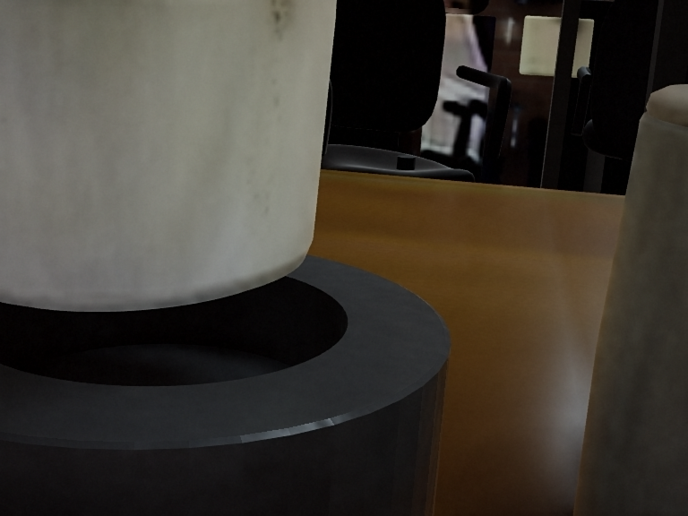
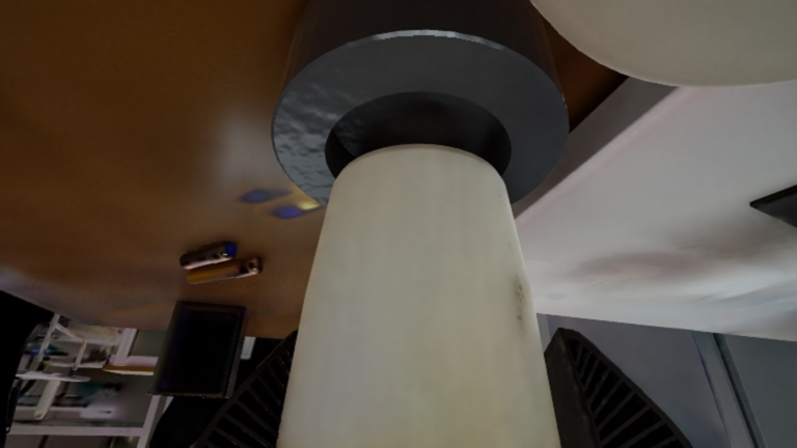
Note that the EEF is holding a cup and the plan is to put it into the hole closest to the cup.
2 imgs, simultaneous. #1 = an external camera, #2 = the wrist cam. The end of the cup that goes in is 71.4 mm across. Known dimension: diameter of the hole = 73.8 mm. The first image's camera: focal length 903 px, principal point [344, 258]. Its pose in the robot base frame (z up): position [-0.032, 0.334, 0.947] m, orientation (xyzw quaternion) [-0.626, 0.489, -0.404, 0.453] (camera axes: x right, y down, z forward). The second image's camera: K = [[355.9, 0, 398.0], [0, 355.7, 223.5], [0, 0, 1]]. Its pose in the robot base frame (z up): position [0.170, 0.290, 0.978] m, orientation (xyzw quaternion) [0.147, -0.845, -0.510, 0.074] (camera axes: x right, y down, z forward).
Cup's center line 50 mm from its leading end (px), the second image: [417, 315]
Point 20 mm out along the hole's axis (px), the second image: [416, 206]
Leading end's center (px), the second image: [417, 190]
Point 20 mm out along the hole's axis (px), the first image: [161, 211]
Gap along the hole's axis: 9.8 mm
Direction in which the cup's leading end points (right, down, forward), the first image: [0.00, 0.96, 0.27]

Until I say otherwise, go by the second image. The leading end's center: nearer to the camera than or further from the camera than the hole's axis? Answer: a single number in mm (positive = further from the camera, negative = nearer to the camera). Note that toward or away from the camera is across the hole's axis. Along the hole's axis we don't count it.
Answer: 4.6
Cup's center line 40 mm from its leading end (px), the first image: [123, 49]

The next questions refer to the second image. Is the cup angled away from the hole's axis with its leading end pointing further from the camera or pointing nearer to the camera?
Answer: Nearer

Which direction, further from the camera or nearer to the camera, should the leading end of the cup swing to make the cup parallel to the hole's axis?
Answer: Further
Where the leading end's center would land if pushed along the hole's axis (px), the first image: [136, 311]

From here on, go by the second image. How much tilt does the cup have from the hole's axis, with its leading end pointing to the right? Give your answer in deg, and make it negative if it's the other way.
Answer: 0

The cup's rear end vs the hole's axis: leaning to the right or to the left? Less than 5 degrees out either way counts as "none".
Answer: none
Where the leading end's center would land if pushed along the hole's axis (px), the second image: [417, 170]
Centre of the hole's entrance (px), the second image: [416, 163]
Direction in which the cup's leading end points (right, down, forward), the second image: [0.03, -0.91, 0.41]
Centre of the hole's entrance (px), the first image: [160, 310]
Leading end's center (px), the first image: [136, 262]
